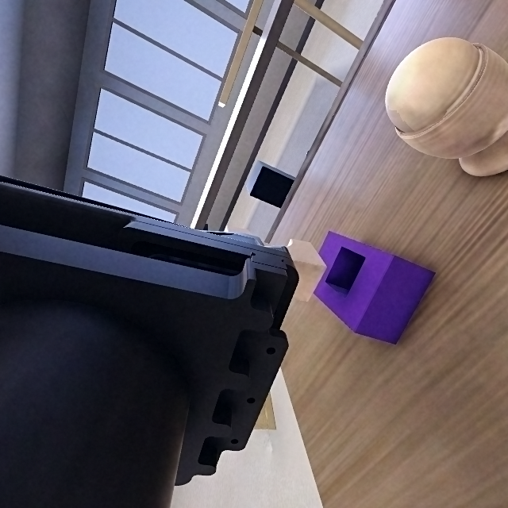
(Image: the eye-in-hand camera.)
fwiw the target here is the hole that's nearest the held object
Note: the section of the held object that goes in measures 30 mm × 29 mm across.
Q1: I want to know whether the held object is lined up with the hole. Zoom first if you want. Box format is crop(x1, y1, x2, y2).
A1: crop(270, 200, 430, 360)
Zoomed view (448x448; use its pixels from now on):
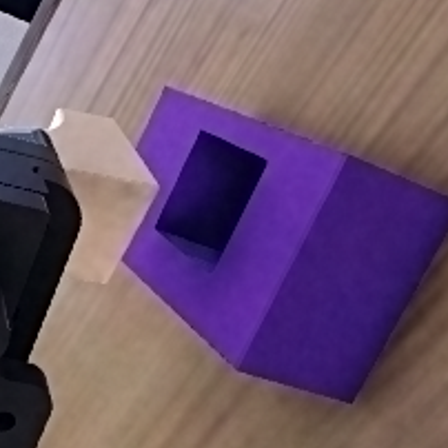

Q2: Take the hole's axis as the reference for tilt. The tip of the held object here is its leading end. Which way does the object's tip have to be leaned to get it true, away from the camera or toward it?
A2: Toward

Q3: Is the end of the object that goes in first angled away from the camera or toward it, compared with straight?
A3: away

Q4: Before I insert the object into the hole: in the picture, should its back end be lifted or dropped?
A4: Lifted

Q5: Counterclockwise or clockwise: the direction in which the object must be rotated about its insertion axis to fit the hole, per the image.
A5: counterclockwise

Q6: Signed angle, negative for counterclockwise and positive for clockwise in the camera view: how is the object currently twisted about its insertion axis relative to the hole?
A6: 17.0°

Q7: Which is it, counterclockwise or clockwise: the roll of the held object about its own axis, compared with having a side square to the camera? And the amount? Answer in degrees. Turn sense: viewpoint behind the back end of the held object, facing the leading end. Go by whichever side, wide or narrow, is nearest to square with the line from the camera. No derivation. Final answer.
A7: clockwise, 32.0°

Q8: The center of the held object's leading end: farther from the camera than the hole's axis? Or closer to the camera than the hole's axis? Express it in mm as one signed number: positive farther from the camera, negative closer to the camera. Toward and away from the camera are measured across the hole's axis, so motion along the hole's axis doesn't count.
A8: -3.7

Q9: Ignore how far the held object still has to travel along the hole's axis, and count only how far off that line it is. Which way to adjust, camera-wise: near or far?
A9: Far.
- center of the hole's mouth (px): (205, 197)
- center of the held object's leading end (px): (113, 200)
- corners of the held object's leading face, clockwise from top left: (117, 119), (166, 187), (109, 285), (70, 210)
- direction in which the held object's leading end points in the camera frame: [0.93, 0.17, 0.33]
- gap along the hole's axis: 27.3 mm
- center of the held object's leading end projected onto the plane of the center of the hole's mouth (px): (202, 231)
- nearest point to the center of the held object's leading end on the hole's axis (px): (118, 165)
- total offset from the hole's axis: 9.2 mm
